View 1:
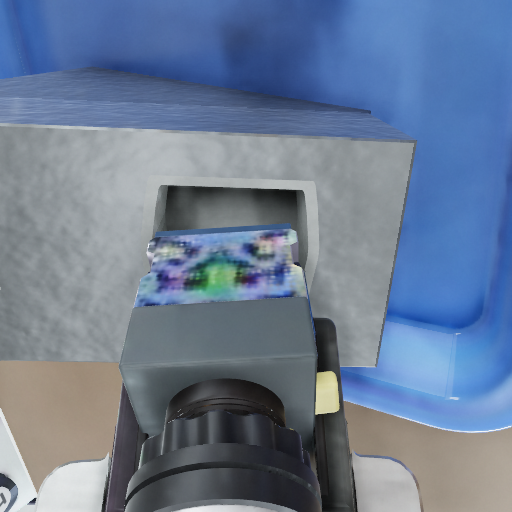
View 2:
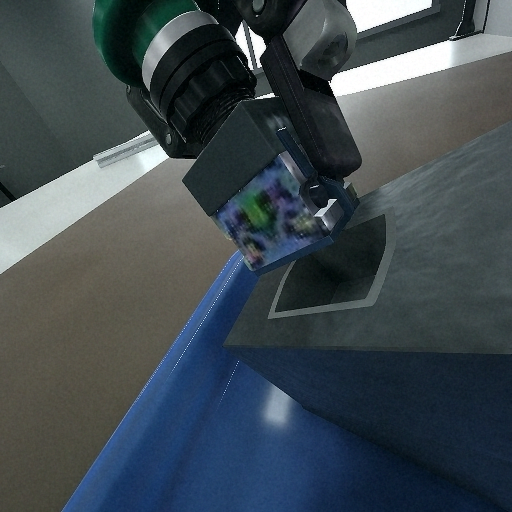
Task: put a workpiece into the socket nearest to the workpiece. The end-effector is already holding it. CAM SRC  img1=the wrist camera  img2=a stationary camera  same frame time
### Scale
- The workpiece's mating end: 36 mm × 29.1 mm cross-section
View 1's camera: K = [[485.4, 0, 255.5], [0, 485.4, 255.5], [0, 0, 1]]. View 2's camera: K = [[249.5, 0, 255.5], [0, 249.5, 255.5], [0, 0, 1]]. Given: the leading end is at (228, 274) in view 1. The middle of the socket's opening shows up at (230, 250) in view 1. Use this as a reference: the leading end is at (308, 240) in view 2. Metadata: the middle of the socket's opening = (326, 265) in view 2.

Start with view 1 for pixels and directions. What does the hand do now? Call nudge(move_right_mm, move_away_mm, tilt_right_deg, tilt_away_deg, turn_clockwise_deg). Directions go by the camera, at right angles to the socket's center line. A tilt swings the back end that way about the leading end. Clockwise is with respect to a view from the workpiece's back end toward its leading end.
nudge(0.2, -2.0, -1, -14, 6)
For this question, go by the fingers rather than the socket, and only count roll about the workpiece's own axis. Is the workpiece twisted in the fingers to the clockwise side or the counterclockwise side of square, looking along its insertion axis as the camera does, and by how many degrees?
the counterclockwise side, 4.2 degrees
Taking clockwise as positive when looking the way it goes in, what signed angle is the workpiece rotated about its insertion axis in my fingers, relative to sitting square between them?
-4.2°
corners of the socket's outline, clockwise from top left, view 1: (149, 184), (313, 190), (302, 308), (154, 304)
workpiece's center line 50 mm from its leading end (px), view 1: (224, 478)
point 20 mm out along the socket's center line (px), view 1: (229, 285)
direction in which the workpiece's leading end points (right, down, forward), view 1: [-0.03, -0.61, 0.79]
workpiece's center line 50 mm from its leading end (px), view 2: (214, 104)
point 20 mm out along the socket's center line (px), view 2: (286, 224)
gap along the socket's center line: 11 mm
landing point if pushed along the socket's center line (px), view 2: (328, 261)
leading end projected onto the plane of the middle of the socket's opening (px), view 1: (229, 257)
